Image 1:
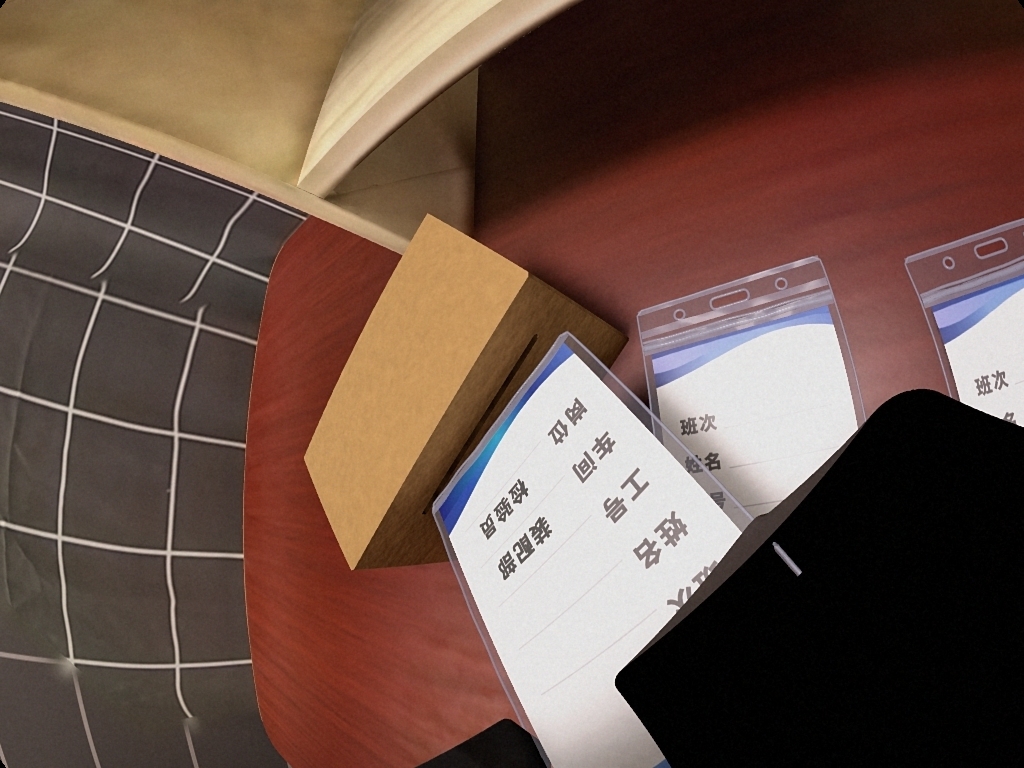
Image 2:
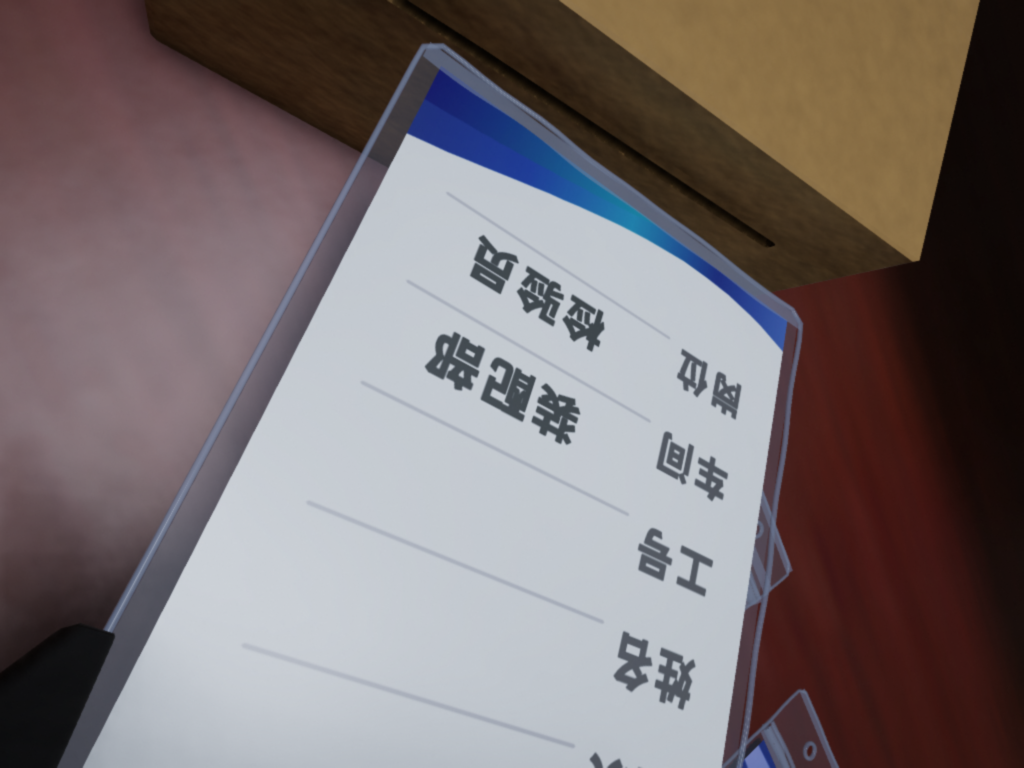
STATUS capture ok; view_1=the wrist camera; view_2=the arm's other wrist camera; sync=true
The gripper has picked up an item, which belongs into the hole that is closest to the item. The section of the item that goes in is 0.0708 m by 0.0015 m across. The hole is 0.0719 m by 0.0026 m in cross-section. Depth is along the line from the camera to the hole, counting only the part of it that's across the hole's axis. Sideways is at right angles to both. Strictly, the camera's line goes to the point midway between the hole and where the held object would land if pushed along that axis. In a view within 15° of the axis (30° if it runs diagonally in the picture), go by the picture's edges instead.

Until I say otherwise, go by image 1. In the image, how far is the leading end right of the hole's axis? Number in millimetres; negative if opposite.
5.0
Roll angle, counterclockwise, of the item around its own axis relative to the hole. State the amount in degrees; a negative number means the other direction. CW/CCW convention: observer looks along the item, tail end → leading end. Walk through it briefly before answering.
Across its leading end, its midline runs from (432, 505) to (563, 331)
Matched to the hole, that would run from (433, 505) to (561, 330)
So it's rolled about 1° clockwise
Answer: -1
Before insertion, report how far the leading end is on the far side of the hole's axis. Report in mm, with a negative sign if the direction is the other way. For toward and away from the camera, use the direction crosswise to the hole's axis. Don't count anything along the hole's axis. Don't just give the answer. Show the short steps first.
Image 1: leading end at (491, 426), hole at (474, 432)
Image 2: leading end at (641, 194), hole at (600, 133)
Let g be the gap along the axis, d the offset away from image 1's camera, and s the offset to the right in image 1
s ≈ 5.0 mm
In image 1 it looks 1.8 mm out along the axis: 0.8 g + 0.6 d - 0.01 s = 1.8
In image 2 it looks 8.4 mm across the axis (right is positive): -0.75 d + 0.67 s = 8.4
Solving: g = 7.4 mm, d = -6.7 mm
Answer: -6.7
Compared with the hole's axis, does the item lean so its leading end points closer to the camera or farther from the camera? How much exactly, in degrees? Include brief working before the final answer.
If it were straight, the item would be seen about 54° from end-on
It's seen about 45° from end-on
Its tail end leans 54 - 45 = 9° closer to the camera, so its leading end points farther from the camera
Answer: 9° farther
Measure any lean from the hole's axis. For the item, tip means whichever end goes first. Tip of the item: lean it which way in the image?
Left
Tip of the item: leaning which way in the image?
Right
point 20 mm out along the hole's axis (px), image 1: (511, 475)
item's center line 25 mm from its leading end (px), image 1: (527, 488)
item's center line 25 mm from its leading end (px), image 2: (599, 342)
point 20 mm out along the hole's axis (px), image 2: (557, 255)
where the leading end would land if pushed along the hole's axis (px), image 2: (656, 149)
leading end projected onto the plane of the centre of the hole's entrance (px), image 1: (478, 411)
